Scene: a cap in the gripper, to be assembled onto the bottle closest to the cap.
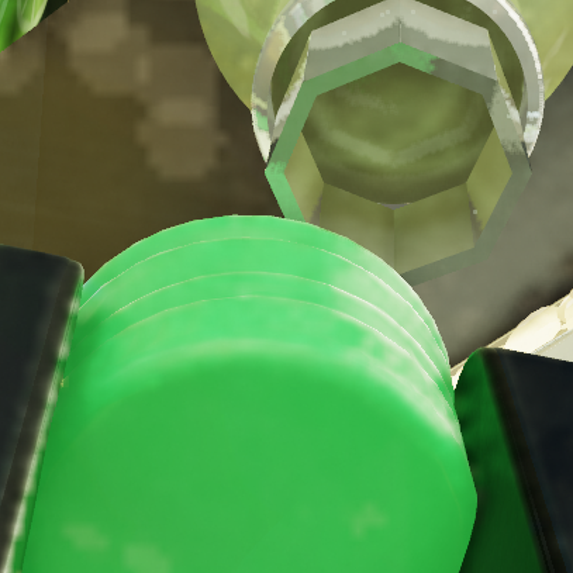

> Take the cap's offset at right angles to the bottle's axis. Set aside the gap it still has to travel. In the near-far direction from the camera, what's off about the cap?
It's too far from the camera.

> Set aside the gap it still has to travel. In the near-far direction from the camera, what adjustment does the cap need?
Move it nearer the camera.

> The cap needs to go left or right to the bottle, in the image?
Right

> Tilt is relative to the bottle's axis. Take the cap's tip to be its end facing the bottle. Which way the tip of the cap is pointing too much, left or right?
It points too much to the left.
